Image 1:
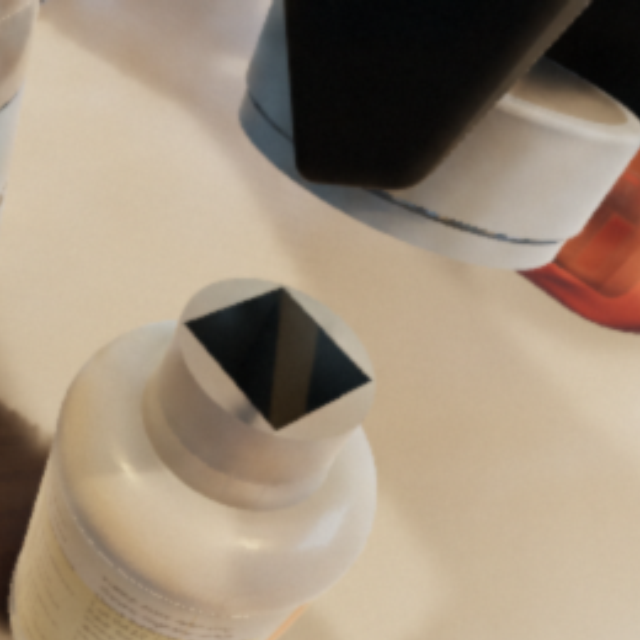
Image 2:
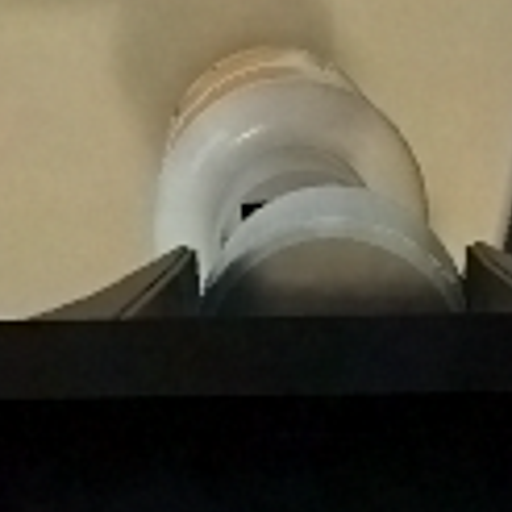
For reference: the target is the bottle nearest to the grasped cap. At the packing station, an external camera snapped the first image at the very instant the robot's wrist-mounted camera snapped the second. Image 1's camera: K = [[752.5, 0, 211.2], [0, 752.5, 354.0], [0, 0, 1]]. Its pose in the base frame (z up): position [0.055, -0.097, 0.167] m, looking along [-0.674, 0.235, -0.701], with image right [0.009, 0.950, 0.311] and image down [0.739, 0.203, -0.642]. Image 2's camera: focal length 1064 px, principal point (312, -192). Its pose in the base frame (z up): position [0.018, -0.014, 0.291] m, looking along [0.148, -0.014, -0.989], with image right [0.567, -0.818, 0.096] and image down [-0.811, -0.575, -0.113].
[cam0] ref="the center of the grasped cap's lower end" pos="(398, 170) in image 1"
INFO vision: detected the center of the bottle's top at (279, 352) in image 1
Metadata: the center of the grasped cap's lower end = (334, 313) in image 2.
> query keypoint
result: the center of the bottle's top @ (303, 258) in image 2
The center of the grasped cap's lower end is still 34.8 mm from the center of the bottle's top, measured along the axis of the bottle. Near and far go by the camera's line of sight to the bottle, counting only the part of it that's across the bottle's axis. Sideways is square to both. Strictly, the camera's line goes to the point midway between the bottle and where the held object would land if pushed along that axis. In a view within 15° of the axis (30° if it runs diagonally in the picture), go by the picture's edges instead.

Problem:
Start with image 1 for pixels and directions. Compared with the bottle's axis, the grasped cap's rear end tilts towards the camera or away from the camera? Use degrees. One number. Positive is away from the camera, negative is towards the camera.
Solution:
10

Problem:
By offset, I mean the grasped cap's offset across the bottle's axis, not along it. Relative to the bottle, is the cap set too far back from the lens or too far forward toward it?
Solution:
Too far forward toward the lens, 2.5 mm.
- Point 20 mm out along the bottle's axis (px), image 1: (338, 251)
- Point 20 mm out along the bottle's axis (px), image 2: (314, 296)
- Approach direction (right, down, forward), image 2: [-0.10, 0.11, 0.99]
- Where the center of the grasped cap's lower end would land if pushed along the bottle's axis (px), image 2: (311, 244)
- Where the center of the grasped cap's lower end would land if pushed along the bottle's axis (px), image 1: (281, 366)

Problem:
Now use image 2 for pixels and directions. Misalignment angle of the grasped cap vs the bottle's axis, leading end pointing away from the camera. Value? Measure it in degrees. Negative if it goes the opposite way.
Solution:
-5

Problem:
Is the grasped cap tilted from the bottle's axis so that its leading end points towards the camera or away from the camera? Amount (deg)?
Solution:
Towards, 5°
